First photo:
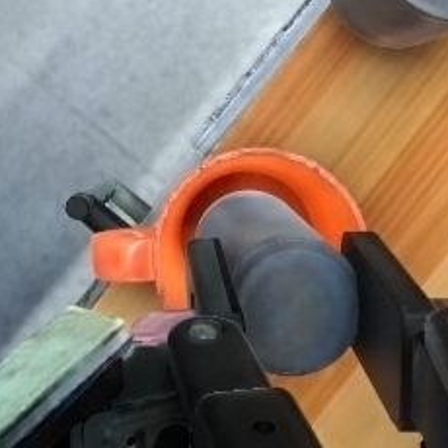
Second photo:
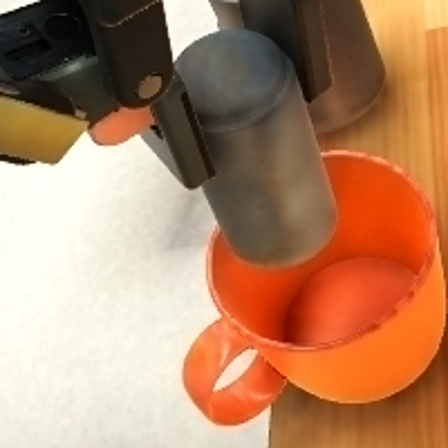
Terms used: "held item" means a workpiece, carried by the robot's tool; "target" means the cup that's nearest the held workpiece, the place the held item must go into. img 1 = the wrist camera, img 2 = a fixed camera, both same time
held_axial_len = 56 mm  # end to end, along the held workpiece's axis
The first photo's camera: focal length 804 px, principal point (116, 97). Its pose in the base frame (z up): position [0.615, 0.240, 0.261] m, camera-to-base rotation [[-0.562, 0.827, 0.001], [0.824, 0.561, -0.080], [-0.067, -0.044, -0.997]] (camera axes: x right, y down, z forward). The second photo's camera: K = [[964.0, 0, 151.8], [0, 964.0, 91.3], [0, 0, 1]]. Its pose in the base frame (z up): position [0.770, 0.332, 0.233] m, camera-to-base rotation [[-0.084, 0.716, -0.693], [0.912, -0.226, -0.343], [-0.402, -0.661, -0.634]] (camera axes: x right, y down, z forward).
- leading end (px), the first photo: (248, 243)
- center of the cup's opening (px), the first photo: (260, 256)
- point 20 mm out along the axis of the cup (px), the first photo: (269, 269)
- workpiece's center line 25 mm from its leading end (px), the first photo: (266, 269)
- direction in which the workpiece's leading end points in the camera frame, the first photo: [0.00, -0.05, 1.00]
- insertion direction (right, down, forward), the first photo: [0.07, 0.04, 1.00]
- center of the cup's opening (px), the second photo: (315, 242)
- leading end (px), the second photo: (280, 220)
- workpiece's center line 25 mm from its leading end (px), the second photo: (256, 158)
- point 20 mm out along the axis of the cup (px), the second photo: (289, 194)
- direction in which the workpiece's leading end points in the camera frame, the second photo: [0.30, 0.65, 0.70]
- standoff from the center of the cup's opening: 9.3 mm
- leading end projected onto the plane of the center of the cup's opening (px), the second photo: (291, 242)
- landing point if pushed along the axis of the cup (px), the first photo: (245, 239)

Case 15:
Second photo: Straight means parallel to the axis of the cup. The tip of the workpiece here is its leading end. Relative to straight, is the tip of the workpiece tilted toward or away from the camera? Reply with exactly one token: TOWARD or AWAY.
AWAY

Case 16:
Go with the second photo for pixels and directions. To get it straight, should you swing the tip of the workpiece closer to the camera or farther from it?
closer

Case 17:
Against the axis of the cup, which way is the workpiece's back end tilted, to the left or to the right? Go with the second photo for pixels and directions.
right

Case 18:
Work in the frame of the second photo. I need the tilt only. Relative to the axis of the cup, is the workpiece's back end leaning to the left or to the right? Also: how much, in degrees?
5° right

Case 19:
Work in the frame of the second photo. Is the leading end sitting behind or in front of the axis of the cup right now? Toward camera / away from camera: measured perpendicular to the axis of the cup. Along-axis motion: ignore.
behind

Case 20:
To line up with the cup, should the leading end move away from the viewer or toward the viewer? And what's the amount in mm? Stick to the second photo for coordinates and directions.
3.6 mm toward

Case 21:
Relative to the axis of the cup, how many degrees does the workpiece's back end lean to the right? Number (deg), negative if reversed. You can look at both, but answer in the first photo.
+4

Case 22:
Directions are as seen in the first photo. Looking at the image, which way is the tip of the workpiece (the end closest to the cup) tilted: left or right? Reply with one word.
left
